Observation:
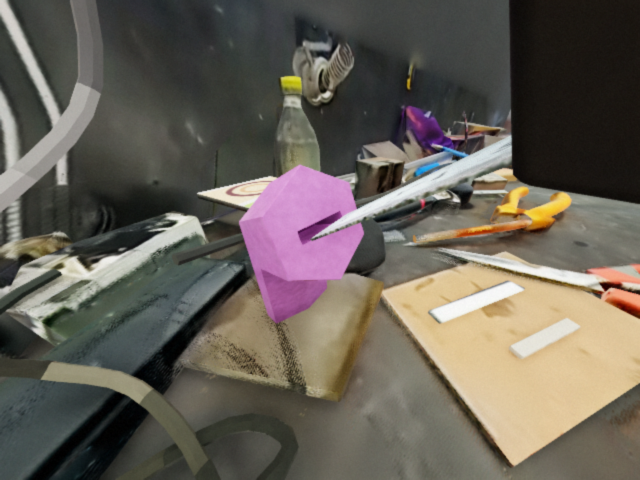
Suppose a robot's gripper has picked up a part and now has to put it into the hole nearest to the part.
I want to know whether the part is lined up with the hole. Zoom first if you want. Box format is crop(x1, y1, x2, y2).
crop(220, 60, 580, 420)
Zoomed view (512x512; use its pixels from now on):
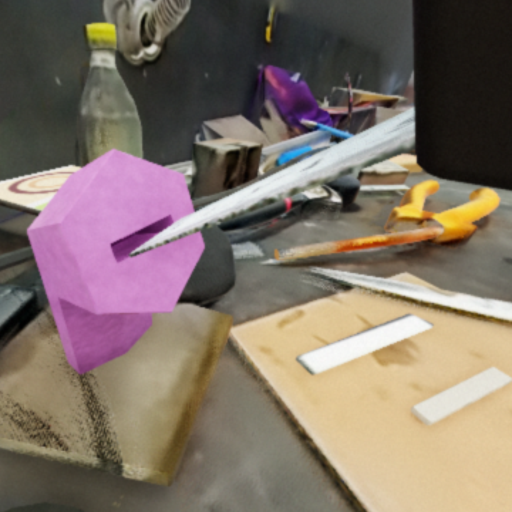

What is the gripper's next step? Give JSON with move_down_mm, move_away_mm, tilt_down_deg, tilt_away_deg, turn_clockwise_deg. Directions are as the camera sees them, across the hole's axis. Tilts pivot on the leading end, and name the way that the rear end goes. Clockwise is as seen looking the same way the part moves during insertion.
{"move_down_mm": -0.3, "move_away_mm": 4.8, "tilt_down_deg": 12, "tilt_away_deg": 4, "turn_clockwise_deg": 6}

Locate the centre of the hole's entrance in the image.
[145, 237]

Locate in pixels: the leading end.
[155, 237]

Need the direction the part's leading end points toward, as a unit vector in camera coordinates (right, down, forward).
[-0.50, 0.18, 0.85]

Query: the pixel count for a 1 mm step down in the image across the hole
3.3

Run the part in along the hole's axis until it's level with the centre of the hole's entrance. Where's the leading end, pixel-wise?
[132, 238]

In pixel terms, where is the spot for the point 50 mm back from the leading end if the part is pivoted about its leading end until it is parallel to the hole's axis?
[424, 224]

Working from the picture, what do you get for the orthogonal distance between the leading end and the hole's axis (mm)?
4.8 mm
